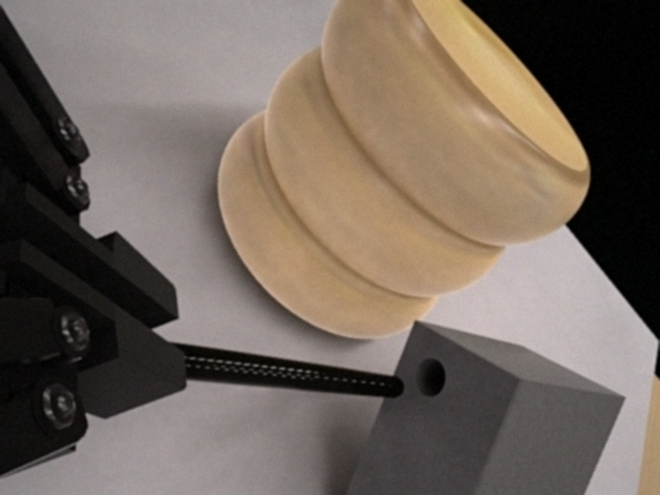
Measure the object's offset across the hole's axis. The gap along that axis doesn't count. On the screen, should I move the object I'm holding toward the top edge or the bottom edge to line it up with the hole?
top

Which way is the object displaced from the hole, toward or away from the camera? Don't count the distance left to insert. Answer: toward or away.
away

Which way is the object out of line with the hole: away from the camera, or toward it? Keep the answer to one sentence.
It is out of line away from the camera.

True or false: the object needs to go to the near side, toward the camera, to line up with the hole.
True
